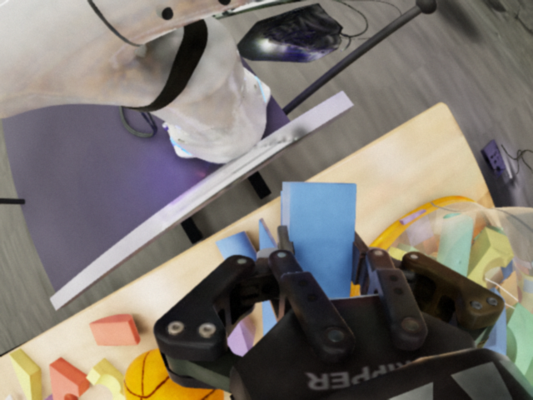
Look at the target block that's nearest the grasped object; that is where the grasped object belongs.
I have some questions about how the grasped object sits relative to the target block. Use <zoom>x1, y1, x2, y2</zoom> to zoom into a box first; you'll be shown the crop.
<zoom>230, 140, 380, 290</zoom>
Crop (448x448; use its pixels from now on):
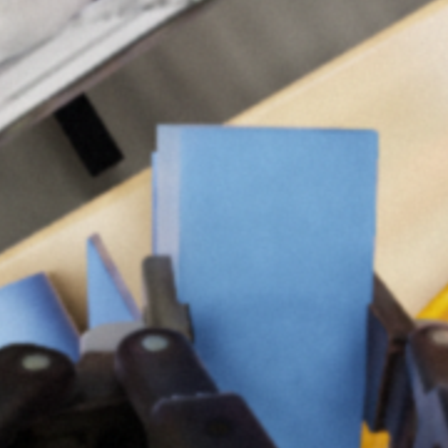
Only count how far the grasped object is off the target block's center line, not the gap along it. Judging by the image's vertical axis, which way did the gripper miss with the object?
Up
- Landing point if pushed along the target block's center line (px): (204, 246)
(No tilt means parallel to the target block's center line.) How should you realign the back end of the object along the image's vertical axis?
Tilt it up
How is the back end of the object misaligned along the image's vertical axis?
Tilted down
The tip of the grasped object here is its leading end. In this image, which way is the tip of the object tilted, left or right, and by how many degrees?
Left, 3 degrees
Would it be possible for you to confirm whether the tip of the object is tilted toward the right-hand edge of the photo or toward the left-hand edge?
It is tilted toward the left-hand edge.
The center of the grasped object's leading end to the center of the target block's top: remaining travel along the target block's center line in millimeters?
Hard to tell when looking along the axis: about 64 to 94 mm. A side view would help.
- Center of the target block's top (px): (203, 254)
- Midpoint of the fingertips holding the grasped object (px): (250, 295)
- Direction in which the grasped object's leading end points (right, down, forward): [0.00, -0.07, 1.00]
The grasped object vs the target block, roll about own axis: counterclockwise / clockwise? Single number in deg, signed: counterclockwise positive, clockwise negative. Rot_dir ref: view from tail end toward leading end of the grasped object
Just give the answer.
-1
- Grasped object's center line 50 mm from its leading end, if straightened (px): (244, 282)
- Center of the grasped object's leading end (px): (222, 262)
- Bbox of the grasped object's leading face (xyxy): [154, 124, 290, 393]
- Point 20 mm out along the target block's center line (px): (207, 258)
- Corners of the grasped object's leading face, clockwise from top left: (156, 124), (290, 125), (281, 390), (154, 393)
